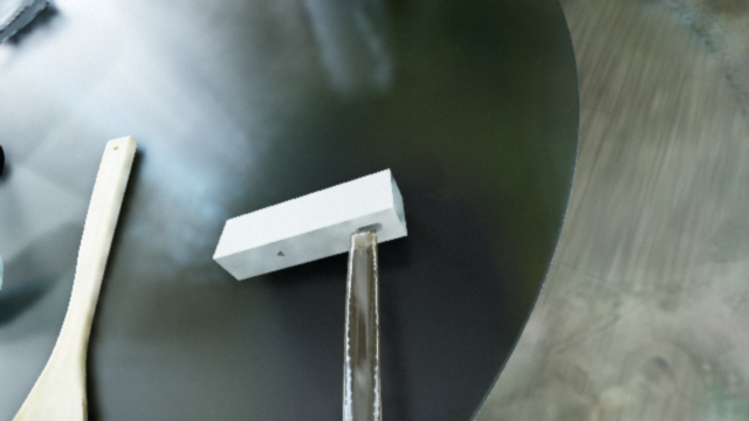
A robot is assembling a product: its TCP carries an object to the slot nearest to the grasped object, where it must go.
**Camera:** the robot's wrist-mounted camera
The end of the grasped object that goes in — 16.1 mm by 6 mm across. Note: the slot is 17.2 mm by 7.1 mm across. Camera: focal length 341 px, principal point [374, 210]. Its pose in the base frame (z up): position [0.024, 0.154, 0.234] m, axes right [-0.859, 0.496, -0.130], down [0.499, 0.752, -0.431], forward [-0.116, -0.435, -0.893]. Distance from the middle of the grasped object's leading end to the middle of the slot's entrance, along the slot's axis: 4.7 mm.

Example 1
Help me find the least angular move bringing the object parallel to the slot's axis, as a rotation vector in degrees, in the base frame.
[-6, 3, 0]
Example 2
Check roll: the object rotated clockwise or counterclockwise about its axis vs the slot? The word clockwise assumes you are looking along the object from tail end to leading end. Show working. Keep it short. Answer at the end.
Across its leading end, its midline runs from [350, 234] to [376, 230]
Matched to the slot, that would run from [351, 236] to [375, 229]
So it's rolled about 8° clockwise
Answer: Clockwise
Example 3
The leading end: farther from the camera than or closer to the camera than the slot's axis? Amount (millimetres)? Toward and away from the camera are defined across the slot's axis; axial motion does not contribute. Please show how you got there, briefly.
Leading end at [363, 232], slot at [369, 229]
Gap along the axis ≈ 4.7 mm
Pushed straight in, it lands at [363, 226]
Its miss has a component of 2.7 px closer to the camera
Scale that way ≈ 1.13 px/mm
Offset = 2.7 / 1.13 = 2.4 mm
Answer: 2.4 mm closer
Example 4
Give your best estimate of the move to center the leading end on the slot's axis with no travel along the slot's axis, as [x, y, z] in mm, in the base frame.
[-2.4, 2.2, -2.7]
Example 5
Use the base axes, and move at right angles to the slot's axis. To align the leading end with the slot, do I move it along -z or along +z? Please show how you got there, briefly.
Move right ≈ 3.5 mm, along [-0.87, 0.47, -0.14]
Move farther from the camera ≈ 2.4 mm, along [0.28, 0.23, -0.93]
z: 3.5 × -0.14 + 2.4 × -0.93 = -2.7 mm
Answer: -z
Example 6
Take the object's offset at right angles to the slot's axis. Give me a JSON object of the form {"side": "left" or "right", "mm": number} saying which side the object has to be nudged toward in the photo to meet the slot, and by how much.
{"side": "right", "mm": 3.5}
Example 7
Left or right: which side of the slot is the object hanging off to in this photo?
left
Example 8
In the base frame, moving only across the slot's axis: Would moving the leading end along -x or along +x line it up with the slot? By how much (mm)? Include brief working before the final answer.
Move right ≈ 3.5 mm, along [-0.87, 0.47, -0.14]
Move farther from the camera ≈ 2.4 mm, along [0.28, 0.23, -0.93]
x: 3.5 × -0.87 + 2.4 × 0.28 = -2.4 mm
Answer: 2.4 mm -x
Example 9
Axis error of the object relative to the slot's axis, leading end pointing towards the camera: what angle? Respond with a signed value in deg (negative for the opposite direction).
-6
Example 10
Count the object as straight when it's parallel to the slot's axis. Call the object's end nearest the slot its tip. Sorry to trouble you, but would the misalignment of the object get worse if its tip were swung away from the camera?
Yes
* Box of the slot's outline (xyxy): [355, 222, 383, 235]
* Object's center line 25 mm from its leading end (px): [363, 264]
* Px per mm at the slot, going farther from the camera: 1.1
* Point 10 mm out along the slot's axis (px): [369, 242]
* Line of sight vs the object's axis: 42°
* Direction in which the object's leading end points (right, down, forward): [-0.02, -0.62, 0.78]
